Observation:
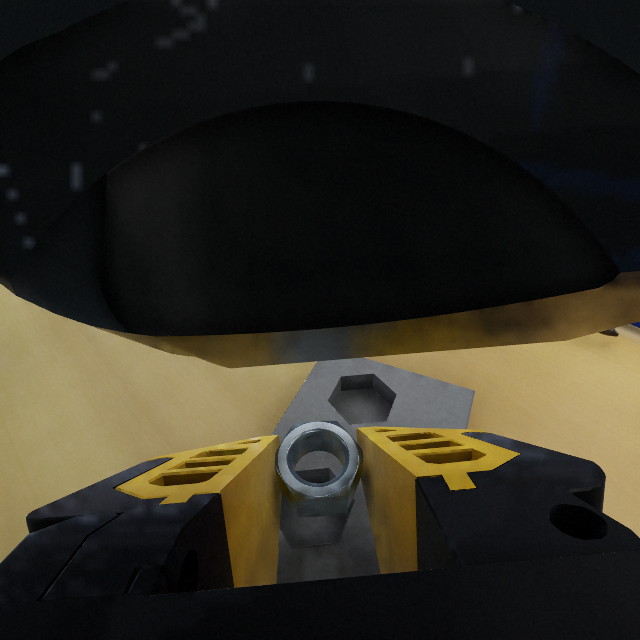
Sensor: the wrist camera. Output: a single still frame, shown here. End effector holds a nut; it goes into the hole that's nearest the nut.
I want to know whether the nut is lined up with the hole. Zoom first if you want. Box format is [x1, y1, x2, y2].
[230, 410, 420, 600]
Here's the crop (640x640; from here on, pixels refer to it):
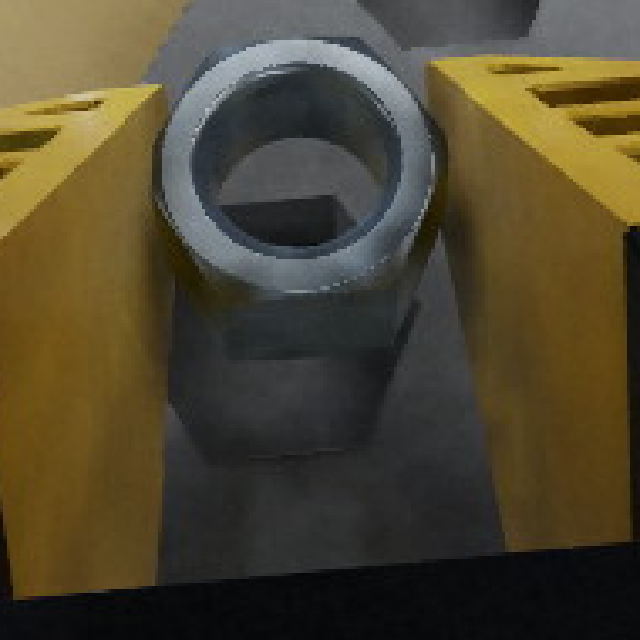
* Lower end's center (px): [300, 225]
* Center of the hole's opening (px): [275, 319]
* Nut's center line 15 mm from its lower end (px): [295, 132]
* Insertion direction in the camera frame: [0.04, 0.76, 0.65]
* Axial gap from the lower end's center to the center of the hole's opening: 17.5 mm
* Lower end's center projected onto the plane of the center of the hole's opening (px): [307, 318]
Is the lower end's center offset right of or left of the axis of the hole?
Right
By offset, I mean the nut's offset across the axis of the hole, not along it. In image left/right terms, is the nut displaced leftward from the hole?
No
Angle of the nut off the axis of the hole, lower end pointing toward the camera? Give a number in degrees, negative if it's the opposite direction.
-1
